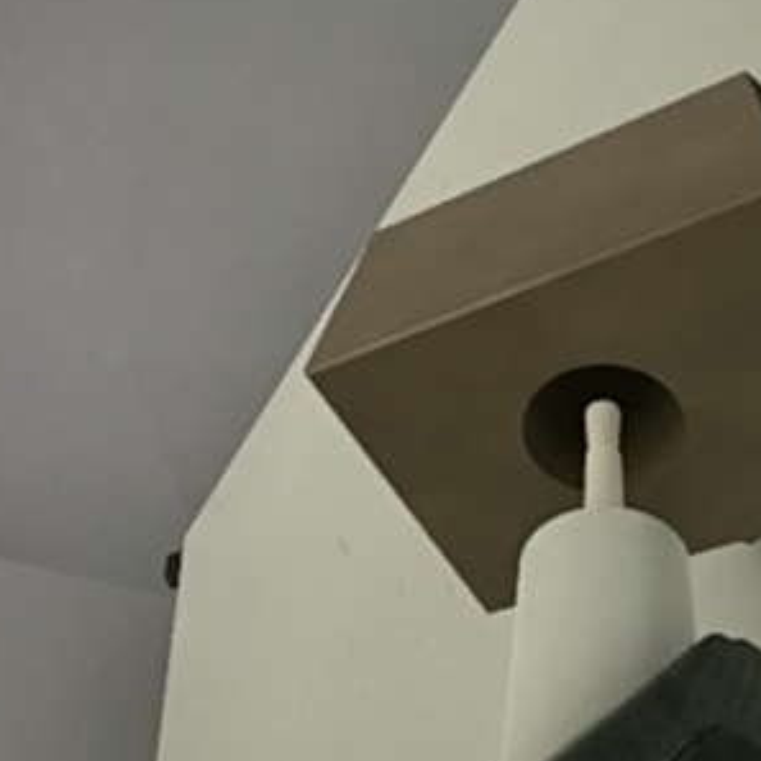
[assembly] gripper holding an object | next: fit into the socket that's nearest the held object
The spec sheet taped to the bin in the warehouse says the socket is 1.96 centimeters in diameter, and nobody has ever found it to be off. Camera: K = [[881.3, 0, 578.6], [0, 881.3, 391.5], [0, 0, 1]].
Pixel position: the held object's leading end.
(602, 409)
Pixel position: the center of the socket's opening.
(603, 432)
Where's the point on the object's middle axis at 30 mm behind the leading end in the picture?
(605, 614)
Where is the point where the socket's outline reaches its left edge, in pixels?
(521, 430)
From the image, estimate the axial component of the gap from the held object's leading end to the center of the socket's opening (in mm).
2.2 mm
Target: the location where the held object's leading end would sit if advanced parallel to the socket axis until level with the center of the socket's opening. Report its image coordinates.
(603, 398)
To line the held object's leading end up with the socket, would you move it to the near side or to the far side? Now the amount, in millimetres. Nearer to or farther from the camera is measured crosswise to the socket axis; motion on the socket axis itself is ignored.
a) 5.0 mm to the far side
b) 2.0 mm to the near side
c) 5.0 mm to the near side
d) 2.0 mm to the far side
a
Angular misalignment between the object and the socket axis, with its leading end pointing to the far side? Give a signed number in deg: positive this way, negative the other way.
0.5
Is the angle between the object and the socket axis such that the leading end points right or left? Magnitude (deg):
Left, 1.0 deg
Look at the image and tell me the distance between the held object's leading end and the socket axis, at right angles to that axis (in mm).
5.0 mm
